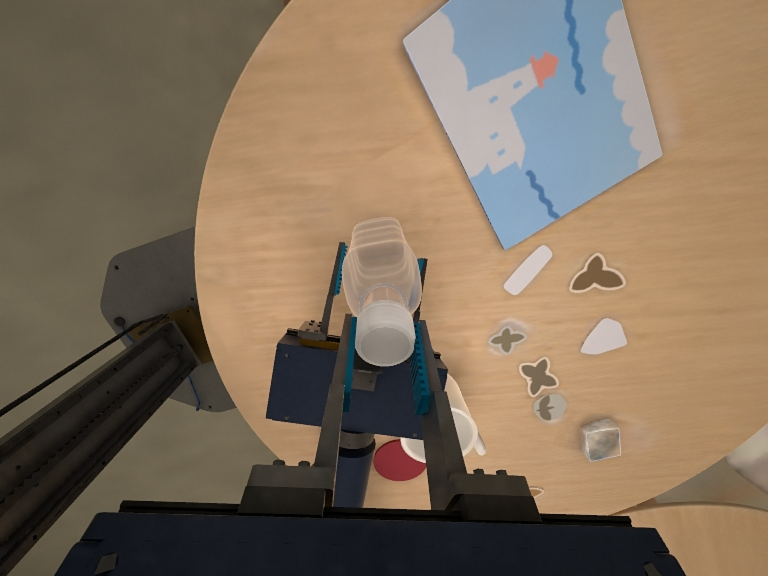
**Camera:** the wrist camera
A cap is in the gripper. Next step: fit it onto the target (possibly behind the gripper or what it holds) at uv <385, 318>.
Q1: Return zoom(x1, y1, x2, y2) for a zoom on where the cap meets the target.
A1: zoom(340, 270, 440, 370)
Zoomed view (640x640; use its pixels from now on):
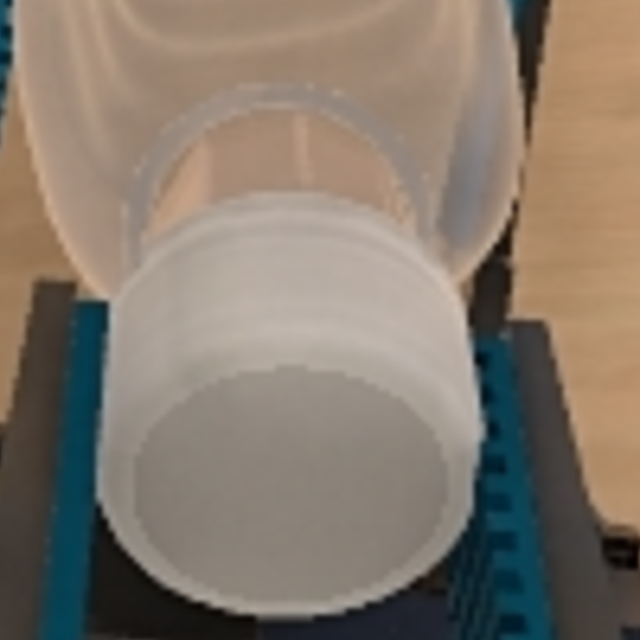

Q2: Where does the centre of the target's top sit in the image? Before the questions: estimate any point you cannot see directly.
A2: (288, 309)

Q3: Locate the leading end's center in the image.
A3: (284, 325)

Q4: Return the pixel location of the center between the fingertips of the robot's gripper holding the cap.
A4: (282, 376)

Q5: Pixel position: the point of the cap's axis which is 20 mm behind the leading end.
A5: (289, 475)

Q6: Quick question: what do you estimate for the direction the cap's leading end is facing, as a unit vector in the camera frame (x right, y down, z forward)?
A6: [-0.02, -0.53, 0.85]

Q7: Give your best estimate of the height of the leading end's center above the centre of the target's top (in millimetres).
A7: 10.0 mm

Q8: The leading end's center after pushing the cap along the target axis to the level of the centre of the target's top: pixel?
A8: (281, 277)

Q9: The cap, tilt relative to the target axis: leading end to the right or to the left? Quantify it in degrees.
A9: right, 1.0°

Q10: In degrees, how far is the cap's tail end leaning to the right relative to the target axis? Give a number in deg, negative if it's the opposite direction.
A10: -1.0

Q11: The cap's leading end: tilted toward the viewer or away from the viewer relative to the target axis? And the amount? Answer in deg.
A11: toward, 11.4°

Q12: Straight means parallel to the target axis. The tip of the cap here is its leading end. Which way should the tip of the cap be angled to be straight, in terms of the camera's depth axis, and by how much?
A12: Away from the camera, 11.4°

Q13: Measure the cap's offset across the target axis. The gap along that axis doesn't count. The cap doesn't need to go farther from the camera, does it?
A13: Yes, it does.

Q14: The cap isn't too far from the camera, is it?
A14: No, it isn't.
